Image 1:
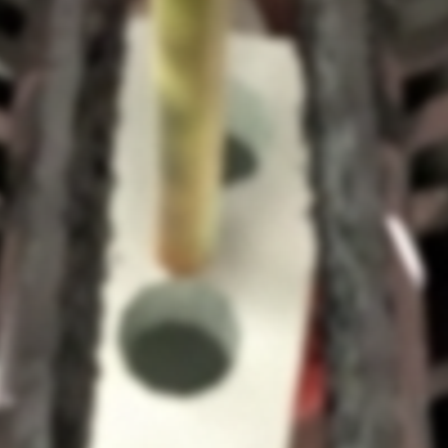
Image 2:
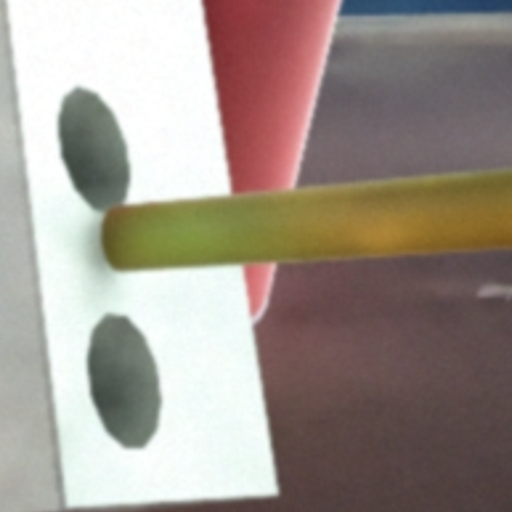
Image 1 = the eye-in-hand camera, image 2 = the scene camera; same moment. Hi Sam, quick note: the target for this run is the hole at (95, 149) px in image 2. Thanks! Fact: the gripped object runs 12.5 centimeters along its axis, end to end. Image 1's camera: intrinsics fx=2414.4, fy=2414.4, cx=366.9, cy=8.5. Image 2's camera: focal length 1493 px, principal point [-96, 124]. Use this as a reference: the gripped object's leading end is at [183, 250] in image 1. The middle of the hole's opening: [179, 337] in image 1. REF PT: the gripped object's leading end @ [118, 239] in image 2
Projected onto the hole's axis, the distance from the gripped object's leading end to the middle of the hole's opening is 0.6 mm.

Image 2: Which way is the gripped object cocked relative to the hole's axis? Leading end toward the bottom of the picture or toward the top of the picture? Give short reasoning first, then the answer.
Leading end at [118, 239]
30 mm back along its center line: [464, 211]
If it were straight, that would be at [454, 160]
The difference has a component of 52.1 px toward the bottom of the picture
At about 13.28 px/mm, that's 52.1 / 13.28 = 3.9 mm
Its tail end leans asin(3.9 / 30) = 7° that way, so its leading end points toward the top of the picture
Final answer: Up
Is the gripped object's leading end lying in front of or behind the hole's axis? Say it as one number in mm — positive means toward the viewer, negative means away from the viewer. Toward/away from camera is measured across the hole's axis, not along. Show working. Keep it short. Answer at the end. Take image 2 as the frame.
Image 2: leading end at [118, 239], hole at [95, 149]
Image 1: leading end at [183, 250], hole at [179, 337]
Let g be the gap along the axis, d the offset away from image 2's camera, and s the offset downward in image 2
s ≈ 8.1 mm
In image 2 it looks -0.2 mm out along the axis: 0.87 g + 0.5 d - 0.02 s = -0.2
In image 1 it looks -0.4 mm across the axis (right is positive): -0.98 d - 0.19 s = -0.4
Solving: g = 0.6 mm, d = -1.2 mm
Final answer: 1.2
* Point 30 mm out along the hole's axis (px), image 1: [188, 246]
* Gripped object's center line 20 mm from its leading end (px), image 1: [188, 156]
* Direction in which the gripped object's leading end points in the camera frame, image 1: [-0.08, 0.49, 0.87]
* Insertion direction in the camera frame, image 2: [-0.77, 0.25, 0.59]
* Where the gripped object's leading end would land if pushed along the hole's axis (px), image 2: [112, 240]
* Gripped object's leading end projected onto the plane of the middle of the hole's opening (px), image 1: [183, 251]
